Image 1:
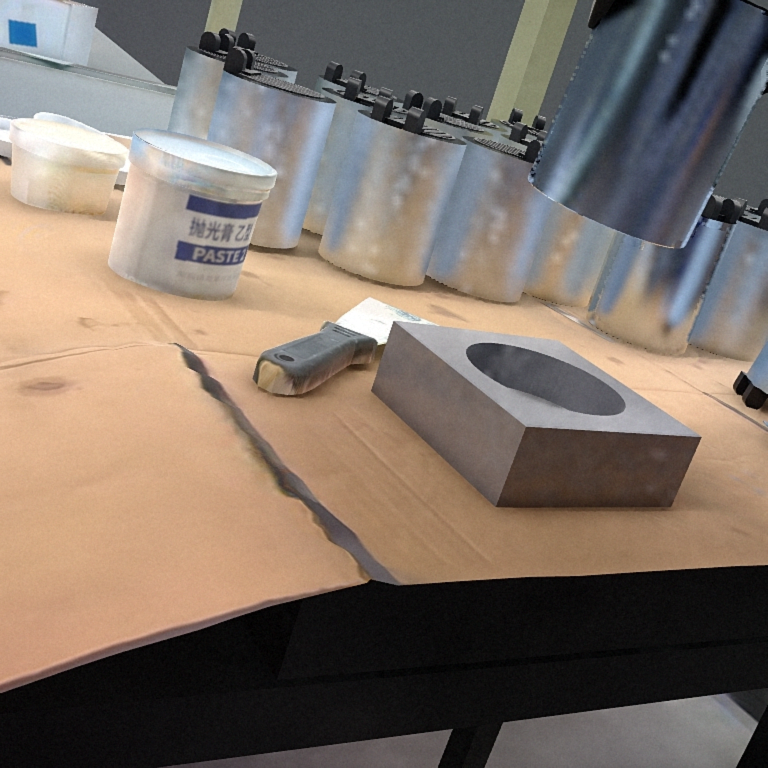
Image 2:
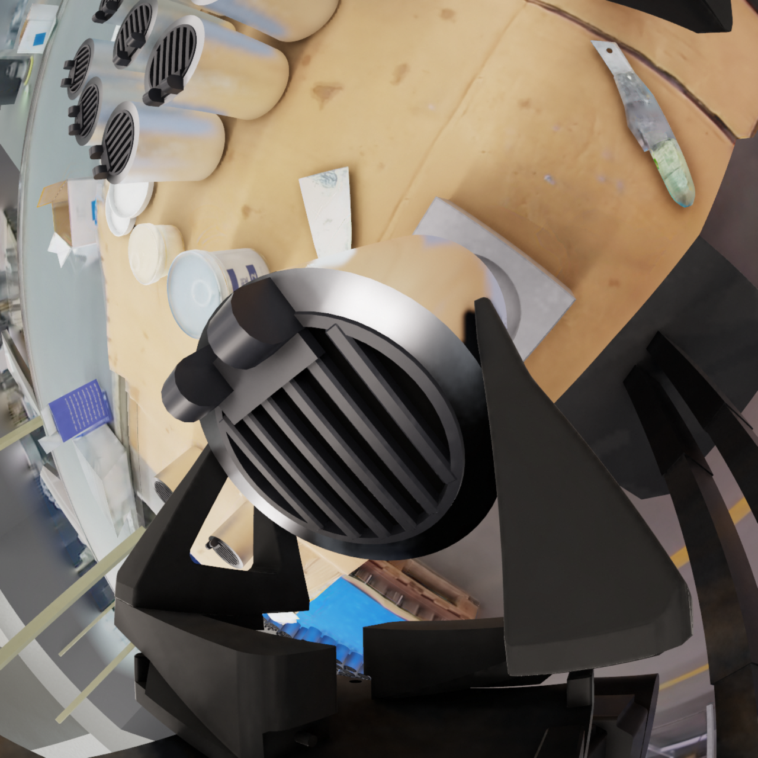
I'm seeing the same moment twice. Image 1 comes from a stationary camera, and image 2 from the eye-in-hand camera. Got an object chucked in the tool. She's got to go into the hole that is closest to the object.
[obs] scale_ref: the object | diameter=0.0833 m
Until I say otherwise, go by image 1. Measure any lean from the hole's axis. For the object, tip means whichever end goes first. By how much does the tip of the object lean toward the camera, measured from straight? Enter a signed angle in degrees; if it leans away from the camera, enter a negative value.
-2°
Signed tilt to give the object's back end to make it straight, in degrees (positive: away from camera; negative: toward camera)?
+2°
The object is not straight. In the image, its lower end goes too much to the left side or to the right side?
left
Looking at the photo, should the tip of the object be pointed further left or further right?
It should be pointed further right.
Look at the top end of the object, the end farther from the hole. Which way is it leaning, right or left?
Right
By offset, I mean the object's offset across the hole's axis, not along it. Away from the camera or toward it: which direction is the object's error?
Away from the camera.
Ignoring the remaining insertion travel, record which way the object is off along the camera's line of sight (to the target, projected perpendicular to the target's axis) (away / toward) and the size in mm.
Away, 15.2 mm
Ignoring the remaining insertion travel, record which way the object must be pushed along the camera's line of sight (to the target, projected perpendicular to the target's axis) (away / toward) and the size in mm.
Toward, 15.2 mm
